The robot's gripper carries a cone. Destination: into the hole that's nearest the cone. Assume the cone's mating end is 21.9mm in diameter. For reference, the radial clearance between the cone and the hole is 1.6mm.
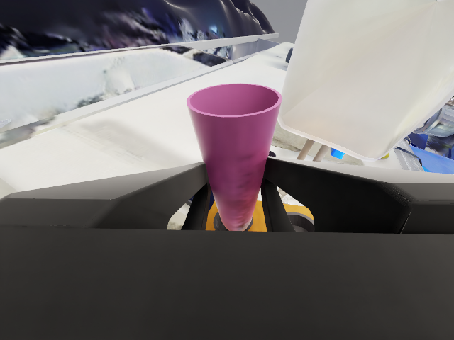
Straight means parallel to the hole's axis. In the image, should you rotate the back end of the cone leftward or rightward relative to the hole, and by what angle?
Leftward, 7°
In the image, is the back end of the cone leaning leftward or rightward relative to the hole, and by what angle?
Rightward, 7°
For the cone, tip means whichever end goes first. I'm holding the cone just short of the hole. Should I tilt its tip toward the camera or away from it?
Toward the camera.
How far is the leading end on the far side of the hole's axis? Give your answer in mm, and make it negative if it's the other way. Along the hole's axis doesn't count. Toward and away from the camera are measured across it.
-5.8
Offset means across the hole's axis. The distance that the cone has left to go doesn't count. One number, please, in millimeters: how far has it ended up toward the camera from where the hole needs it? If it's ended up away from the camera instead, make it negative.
+5.8 mm
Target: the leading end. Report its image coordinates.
(236, 221)
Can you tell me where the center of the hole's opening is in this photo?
(232, 219)
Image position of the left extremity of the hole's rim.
(216, 223)
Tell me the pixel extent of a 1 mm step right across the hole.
1.4
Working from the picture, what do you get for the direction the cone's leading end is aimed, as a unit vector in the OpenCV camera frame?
[0.04, 0.76, 0.65]
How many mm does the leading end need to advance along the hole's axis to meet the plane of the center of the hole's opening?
3.9 mm
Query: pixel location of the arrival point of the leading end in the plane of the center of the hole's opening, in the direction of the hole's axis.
(237, 225)
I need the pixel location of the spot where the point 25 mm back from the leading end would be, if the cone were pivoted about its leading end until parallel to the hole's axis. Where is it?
(230, 195)
